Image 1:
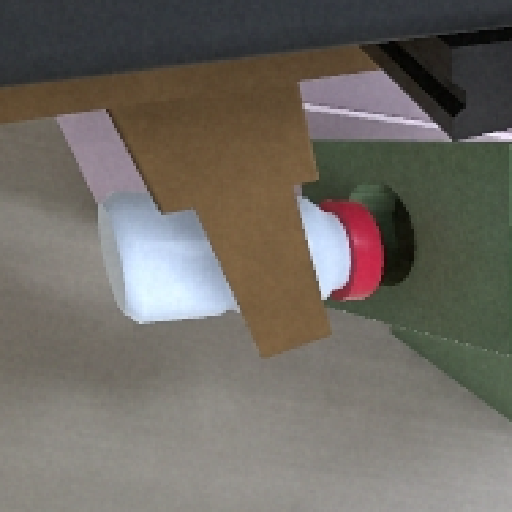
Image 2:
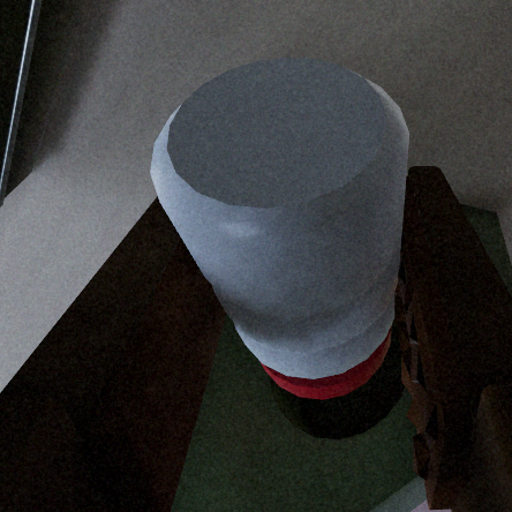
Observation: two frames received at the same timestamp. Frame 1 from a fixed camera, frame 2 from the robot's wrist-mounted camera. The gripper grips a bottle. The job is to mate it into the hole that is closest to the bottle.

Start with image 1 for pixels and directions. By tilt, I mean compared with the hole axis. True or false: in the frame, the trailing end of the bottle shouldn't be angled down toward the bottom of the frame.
False
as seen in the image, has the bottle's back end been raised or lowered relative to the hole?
it's been raised.
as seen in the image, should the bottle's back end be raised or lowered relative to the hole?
it should be lowered.
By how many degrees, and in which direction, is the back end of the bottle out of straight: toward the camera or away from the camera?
10°, away from the camera
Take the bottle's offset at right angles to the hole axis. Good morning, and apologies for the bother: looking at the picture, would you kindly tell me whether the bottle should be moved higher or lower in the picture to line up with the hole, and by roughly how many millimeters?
Higher, by 2.7 mm
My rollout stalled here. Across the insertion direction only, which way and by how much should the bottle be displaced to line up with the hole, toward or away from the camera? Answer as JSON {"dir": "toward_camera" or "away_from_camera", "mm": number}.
{"dir": "toward_camera", "mm": 1.0}
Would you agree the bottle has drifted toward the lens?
No
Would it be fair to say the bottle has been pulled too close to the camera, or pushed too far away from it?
pushed
